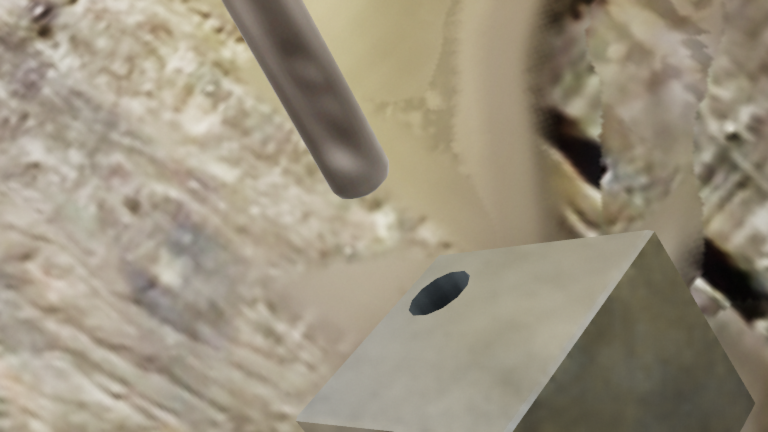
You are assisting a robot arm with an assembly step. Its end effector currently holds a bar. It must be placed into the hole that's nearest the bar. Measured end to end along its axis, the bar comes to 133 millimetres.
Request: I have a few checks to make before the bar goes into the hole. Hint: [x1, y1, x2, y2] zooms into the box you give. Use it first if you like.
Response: [190, 0, 610, 420]
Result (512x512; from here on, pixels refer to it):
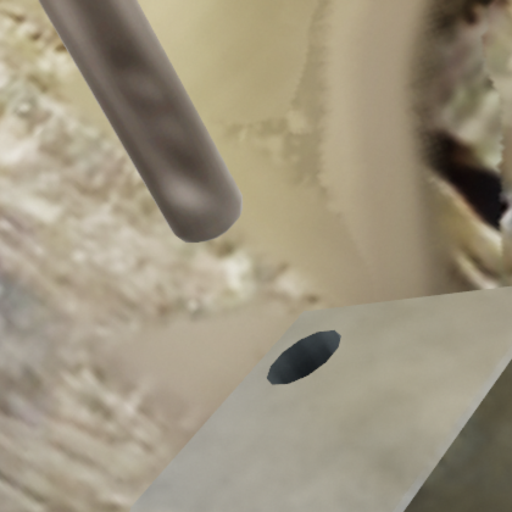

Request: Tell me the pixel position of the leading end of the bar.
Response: [218, 232]

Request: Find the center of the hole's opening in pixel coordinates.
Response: [303, 357]

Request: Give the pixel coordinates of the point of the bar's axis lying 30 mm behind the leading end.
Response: [121, 64]

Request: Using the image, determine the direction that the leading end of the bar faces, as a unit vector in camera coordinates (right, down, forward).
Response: [0.46, 0.79, 0.40]

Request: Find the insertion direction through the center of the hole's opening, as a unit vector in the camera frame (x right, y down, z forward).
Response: [0.54, 0.78, 0.30]

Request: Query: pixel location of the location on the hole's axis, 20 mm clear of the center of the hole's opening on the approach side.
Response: [236, 259]

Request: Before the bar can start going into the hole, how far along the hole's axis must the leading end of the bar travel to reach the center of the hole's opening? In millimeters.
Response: 25.5 mm

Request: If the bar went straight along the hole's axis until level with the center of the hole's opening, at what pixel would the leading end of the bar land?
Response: [305, 357]

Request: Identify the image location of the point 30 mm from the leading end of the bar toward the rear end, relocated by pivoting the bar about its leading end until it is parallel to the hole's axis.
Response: [106, 69]

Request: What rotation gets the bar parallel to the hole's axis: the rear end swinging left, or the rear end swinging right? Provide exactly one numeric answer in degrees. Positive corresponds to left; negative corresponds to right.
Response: 4

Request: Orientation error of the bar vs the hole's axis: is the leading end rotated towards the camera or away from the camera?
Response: Away
